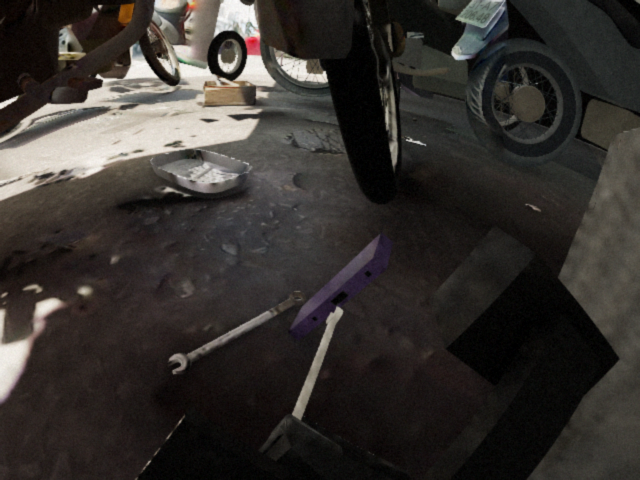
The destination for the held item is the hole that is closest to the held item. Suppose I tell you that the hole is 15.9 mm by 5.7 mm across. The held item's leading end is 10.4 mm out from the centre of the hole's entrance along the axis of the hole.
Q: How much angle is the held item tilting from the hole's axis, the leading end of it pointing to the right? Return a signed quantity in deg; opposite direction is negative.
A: -2
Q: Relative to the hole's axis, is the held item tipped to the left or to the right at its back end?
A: Right
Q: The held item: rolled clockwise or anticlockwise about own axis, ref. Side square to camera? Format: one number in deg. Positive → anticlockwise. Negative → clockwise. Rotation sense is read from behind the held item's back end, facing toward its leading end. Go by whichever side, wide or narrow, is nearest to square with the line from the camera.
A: -20
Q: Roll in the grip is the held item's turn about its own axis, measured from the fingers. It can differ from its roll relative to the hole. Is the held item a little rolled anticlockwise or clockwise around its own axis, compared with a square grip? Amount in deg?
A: Anticlockwise, 1°
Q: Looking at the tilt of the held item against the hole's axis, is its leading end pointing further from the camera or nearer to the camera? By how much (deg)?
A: Further, 7°
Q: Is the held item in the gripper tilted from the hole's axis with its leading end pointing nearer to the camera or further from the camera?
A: Further
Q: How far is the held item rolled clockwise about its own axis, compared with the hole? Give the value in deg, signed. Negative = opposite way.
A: -4
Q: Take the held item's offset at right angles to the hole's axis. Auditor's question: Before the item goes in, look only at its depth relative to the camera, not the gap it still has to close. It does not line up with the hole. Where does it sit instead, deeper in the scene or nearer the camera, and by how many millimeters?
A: Deeper in the scene, 3.5 mm
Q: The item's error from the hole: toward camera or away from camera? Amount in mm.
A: Away from camera, 3.5 mm.
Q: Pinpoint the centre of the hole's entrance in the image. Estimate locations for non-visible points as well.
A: [339, 298]
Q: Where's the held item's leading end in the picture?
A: [336, 310]
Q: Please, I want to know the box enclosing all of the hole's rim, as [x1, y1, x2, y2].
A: [330, 290, 348, 305]
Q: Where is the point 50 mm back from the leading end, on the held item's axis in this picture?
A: [320, 354]
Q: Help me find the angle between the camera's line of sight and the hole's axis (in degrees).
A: 42°
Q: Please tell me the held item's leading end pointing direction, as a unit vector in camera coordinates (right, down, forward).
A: [0.25, -0.38, 0.89]
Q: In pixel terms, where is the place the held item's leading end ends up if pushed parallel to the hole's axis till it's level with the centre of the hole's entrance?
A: [340, 302]
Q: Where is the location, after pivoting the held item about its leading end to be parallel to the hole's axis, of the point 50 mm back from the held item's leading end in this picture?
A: [315, 359]
